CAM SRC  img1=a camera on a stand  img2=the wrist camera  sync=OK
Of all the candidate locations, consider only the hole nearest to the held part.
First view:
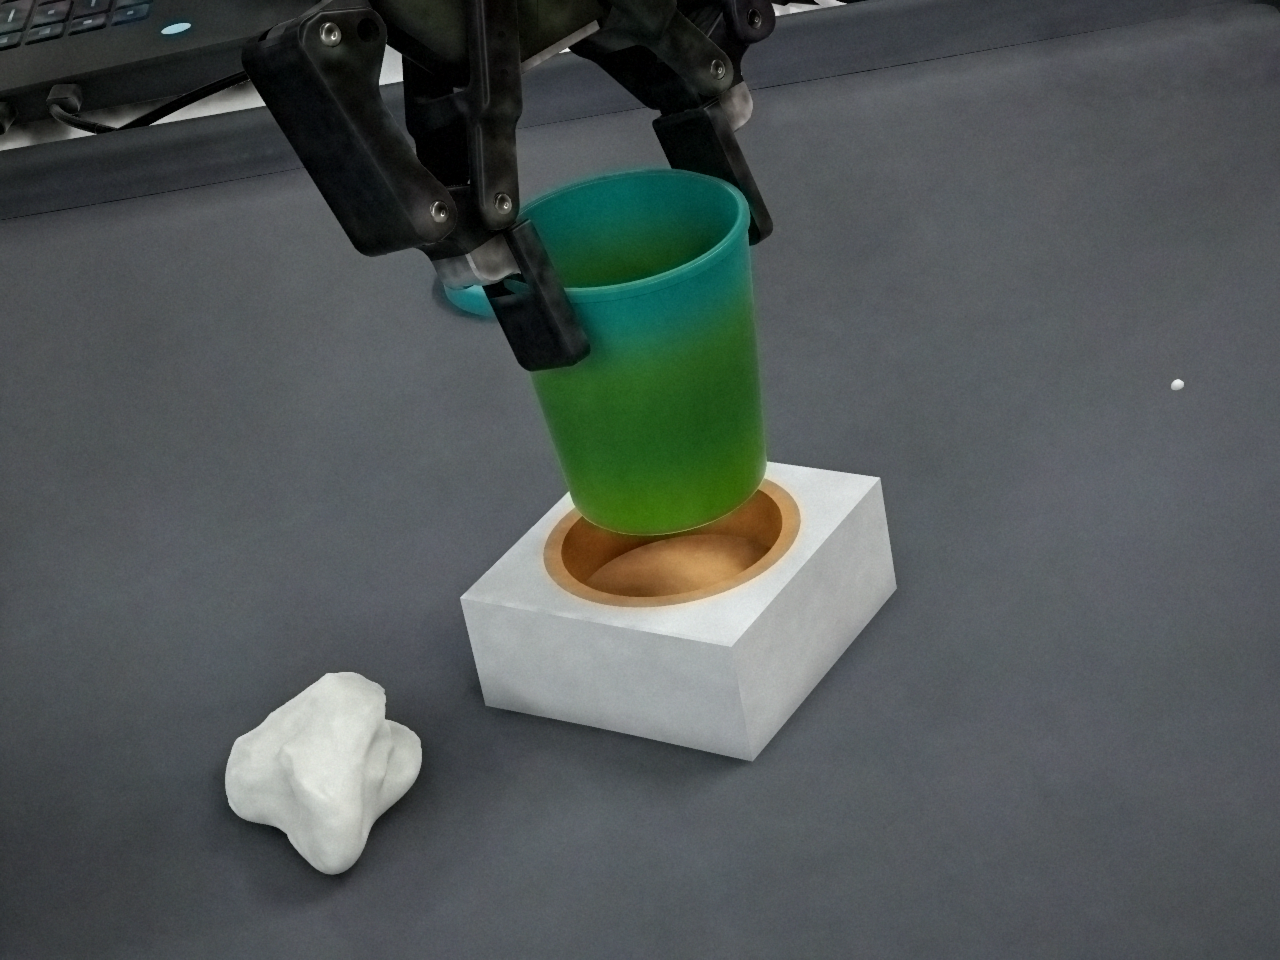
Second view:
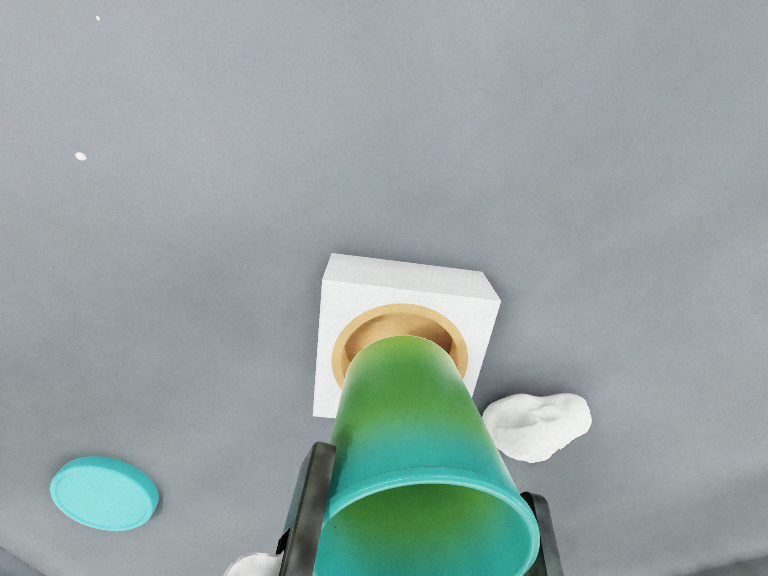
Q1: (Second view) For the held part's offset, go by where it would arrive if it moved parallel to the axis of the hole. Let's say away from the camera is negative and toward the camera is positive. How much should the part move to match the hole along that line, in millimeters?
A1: -2.4 mm
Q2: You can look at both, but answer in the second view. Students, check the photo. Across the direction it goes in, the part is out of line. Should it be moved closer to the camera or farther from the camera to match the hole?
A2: Farther
